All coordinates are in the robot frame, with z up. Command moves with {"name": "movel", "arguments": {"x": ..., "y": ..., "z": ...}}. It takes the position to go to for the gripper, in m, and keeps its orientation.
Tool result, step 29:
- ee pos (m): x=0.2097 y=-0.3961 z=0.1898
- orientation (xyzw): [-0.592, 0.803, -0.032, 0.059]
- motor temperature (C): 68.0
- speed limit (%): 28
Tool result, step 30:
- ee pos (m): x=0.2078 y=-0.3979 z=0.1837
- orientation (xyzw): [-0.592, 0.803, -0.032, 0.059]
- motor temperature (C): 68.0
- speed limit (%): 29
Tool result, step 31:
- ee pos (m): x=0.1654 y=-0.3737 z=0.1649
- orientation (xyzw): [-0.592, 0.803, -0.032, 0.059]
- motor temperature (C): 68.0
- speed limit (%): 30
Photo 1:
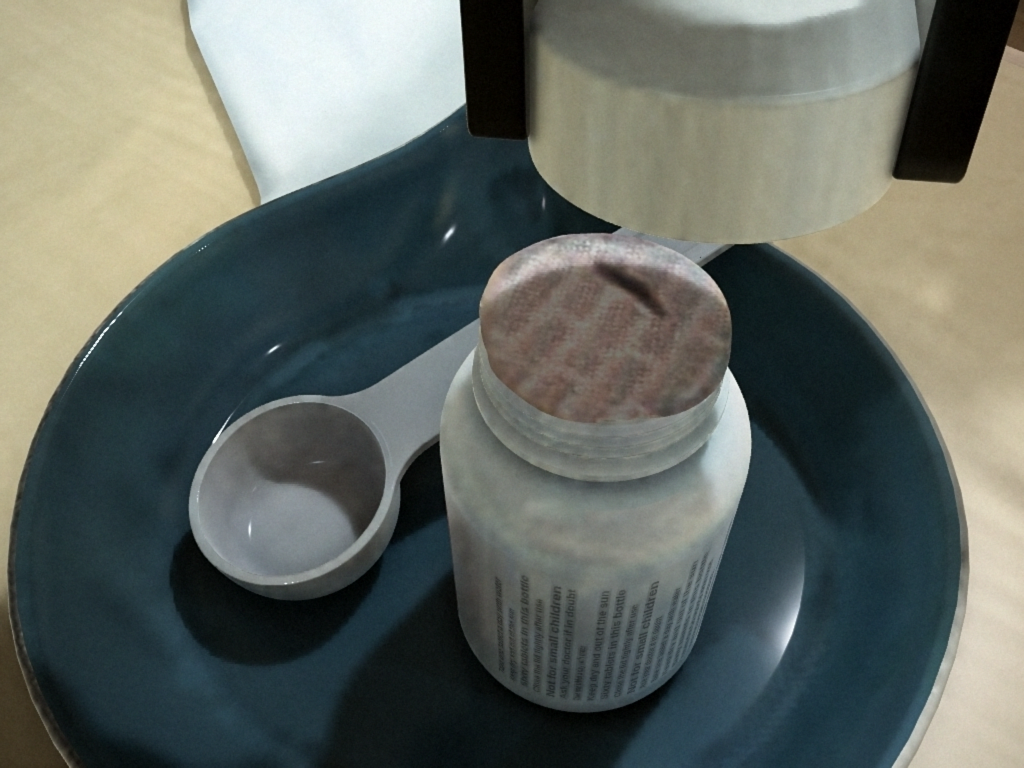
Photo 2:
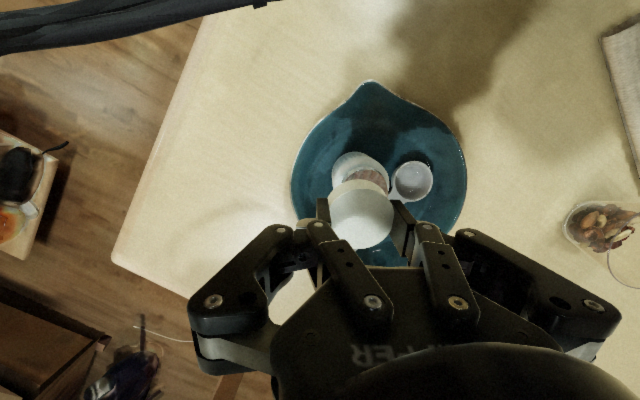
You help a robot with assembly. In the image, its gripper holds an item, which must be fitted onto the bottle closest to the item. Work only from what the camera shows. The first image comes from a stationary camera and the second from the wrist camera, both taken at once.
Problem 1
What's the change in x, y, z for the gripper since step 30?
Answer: x=-0.0424 y=0.0242 z=-0.0188

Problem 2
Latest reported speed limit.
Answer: 30%

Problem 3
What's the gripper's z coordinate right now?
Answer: 0.1649 m

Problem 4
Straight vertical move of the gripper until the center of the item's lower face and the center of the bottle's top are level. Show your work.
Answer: Now at x=0.1654 y=-0.3737 z=0.1649
Move by x=0.0000 y=0.0000 z=-0.0295
x: 0.1654 + 0.0000 = 0.1654
y: -0.3737 + 0.0000 = -0.3737
z: 0.1649 - 0.0295 = 0.1354
=> {"name": "movel", "arguments": {"x": 0.1654, "y": -0.3737, "z": 0.1354}}
